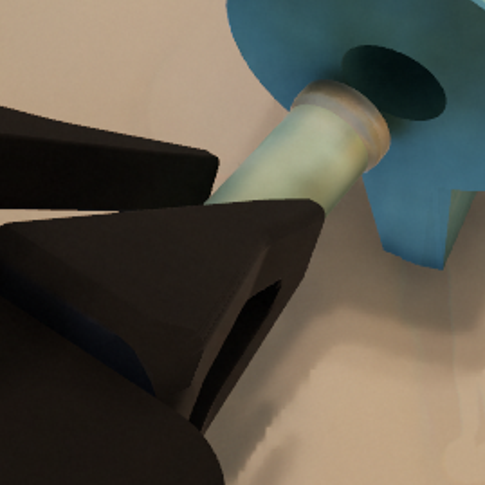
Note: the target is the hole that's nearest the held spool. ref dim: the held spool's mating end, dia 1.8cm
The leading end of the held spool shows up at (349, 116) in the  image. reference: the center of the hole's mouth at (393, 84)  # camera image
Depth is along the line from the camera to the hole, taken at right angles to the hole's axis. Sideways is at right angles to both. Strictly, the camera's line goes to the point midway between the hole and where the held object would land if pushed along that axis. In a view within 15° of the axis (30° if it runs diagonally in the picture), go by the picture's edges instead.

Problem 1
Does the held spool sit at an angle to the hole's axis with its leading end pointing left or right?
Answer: Right
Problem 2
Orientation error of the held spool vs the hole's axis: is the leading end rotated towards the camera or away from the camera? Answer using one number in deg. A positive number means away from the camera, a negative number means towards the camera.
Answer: 5
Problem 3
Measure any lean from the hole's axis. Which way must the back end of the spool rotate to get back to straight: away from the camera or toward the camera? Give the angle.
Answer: Away from the camera, 5°
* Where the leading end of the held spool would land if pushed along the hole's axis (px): (355, 105)
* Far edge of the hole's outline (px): (379, 109)
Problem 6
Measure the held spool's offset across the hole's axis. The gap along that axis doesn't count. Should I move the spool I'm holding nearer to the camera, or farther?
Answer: I should move it nearer.
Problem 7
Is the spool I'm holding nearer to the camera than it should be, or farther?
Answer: It's farther than it should be.
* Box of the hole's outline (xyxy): [341, 45, 446, 120]
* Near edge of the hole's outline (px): (408, 56)
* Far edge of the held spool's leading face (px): (336, 141)
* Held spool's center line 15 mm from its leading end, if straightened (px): (313, 185)
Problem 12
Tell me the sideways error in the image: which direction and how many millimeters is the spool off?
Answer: Left, 4.2 mm
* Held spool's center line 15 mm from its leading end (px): (300, 172)
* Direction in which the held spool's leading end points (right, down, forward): [0.48, -0.70, 0.54]
